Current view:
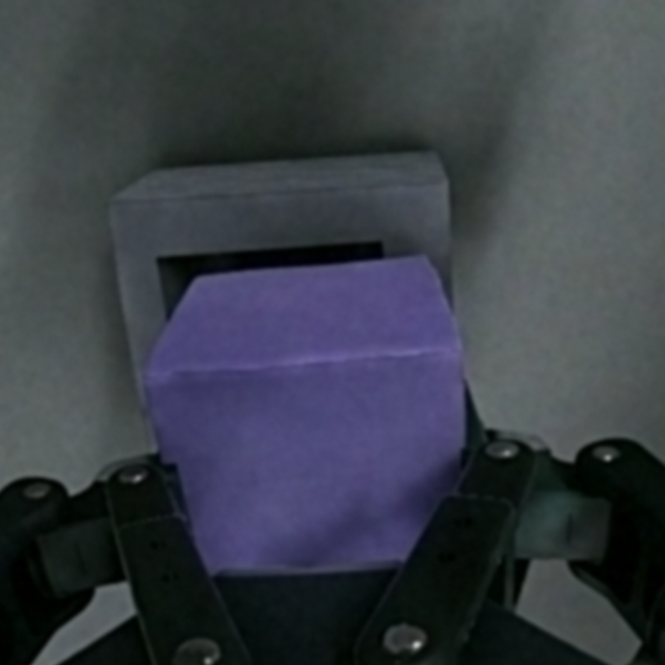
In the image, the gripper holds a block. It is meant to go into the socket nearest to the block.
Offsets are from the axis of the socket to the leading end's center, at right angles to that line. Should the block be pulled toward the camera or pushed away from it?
pushed

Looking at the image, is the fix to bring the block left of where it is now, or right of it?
The fix is to bring it left.

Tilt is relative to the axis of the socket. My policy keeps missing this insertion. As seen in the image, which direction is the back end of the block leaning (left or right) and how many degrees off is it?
Right, 5 degrees

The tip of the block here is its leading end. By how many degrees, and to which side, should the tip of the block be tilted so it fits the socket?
5° to the right
